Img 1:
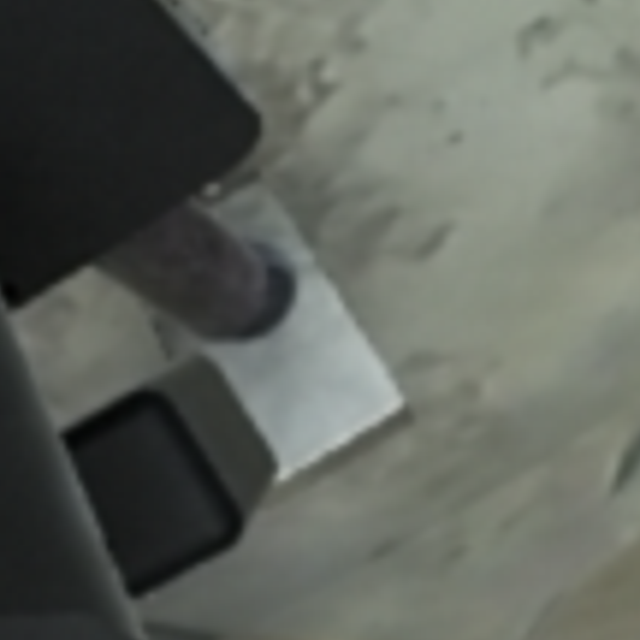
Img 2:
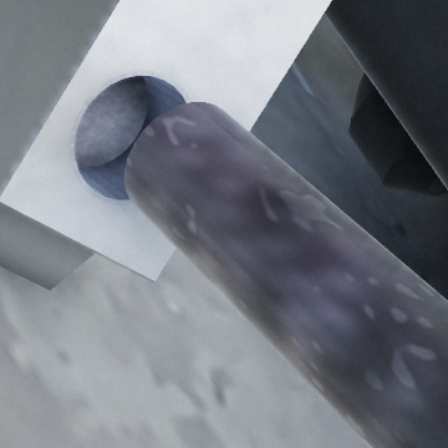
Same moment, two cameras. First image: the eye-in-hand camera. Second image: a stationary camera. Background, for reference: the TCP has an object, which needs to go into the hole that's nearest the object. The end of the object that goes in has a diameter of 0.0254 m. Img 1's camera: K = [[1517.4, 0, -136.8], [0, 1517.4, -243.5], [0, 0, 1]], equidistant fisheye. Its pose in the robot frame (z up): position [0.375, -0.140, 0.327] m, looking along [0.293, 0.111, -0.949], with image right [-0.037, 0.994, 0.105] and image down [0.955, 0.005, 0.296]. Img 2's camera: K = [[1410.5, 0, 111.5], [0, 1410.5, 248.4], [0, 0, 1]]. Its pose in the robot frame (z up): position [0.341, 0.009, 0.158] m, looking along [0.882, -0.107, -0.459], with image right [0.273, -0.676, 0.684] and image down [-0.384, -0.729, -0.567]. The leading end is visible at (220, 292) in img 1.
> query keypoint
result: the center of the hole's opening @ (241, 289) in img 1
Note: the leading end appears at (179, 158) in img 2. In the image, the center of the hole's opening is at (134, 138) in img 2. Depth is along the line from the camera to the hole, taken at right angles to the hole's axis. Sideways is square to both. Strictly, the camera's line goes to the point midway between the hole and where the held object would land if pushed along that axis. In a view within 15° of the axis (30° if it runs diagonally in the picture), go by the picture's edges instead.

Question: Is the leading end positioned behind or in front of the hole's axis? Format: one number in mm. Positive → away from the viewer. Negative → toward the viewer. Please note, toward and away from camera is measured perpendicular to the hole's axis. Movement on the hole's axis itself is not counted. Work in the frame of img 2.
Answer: 4.5
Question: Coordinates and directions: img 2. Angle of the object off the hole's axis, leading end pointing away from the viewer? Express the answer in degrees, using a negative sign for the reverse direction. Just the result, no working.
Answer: -8
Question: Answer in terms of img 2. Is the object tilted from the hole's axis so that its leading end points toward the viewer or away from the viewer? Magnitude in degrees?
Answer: Toward, 8°
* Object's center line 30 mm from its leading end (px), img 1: (172, 253)
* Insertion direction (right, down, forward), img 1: [0.40, 0.58, 0.71]
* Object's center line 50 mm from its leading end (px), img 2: (326, 297)
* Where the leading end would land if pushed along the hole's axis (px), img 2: (155, 141)
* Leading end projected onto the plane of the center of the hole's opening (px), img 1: (229, 304)
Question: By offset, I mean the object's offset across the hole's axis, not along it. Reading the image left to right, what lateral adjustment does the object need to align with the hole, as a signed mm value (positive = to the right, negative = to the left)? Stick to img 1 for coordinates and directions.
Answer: +3.6 mm
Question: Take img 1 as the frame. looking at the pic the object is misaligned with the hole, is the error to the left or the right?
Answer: to the left
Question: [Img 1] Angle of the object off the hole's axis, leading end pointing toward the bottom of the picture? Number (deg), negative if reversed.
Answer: 3
